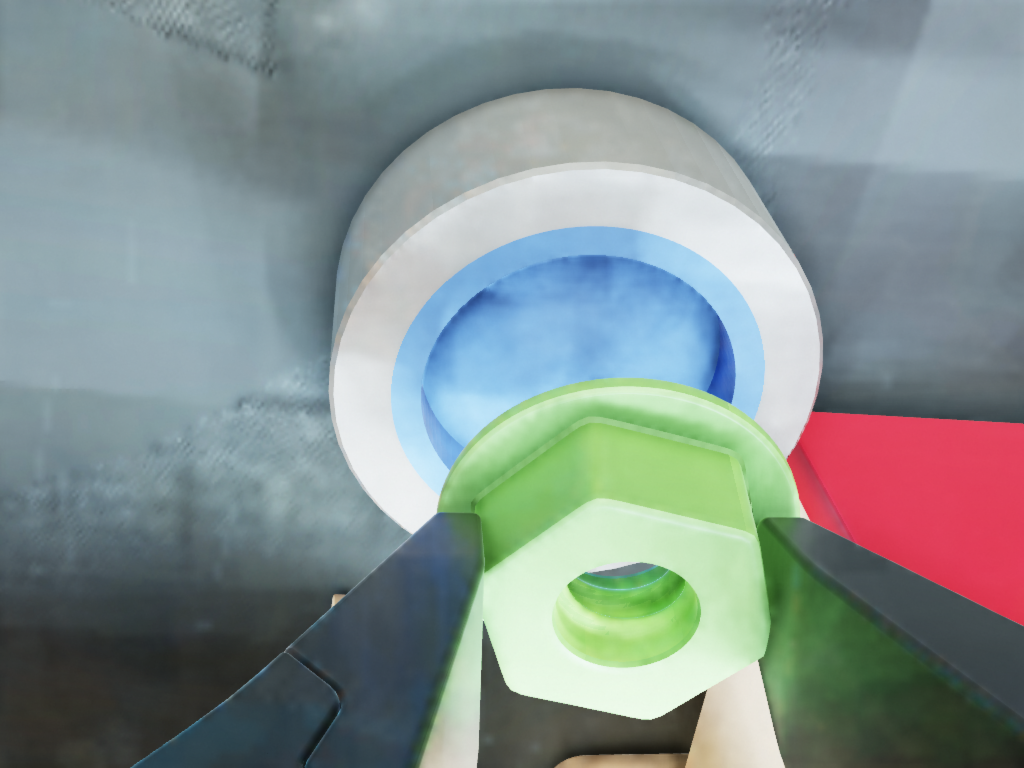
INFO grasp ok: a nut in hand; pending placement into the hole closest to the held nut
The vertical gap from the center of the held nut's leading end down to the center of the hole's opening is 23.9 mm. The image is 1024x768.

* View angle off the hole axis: 35.8 degrees

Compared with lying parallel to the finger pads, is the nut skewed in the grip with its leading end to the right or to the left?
Right

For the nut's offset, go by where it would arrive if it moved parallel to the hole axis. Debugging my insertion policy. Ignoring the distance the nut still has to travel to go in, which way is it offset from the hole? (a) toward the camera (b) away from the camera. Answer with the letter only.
a

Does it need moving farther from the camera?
Yes.
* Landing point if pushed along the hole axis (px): (582, 383)
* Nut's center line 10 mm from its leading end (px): (624, 596)
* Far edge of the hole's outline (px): (607, 511)
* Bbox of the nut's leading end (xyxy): [436, 374, 796, 647]
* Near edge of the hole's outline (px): (546, 260)
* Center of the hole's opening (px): (579, 395)
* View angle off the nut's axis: 41.4 degrees
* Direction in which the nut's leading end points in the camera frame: [0.00, -0.56, 0.83]

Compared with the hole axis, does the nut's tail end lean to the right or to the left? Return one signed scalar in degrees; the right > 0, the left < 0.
-4.8

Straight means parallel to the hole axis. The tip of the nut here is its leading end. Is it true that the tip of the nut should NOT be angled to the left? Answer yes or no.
no

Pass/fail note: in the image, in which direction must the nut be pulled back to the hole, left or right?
Left

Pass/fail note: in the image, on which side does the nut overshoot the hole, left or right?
Right
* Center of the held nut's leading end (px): (615, 522)
